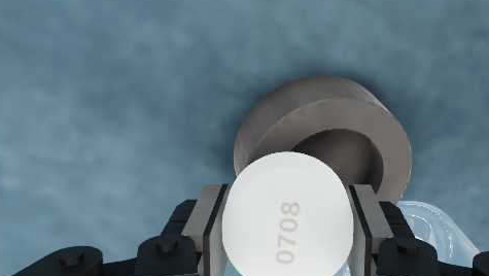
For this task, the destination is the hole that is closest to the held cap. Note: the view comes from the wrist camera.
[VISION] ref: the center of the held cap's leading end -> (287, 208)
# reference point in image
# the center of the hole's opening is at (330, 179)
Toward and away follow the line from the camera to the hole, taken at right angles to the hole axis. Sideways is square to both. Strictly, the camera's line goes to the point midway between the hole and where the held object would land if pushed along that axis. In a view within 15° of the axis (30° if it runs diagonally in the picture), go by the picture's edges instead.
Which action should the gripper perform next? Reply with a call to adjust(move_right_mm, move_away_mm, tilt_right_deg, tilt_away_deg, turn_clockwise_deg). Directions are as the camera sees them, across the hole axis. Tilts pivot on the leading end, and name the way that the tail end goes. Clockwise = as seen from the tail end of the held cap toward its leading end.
adjust(15.9, 7.0, 8, 17, 0)
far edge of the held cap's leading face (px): (311, 259)
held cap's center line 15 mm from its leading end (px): (287, 230)
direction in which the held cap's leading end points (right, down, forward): [0.01, -0.19, 0.98]
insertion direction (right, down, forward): [-0.23, -0.39, 0.89]
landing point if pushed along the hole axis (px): (278, 186)
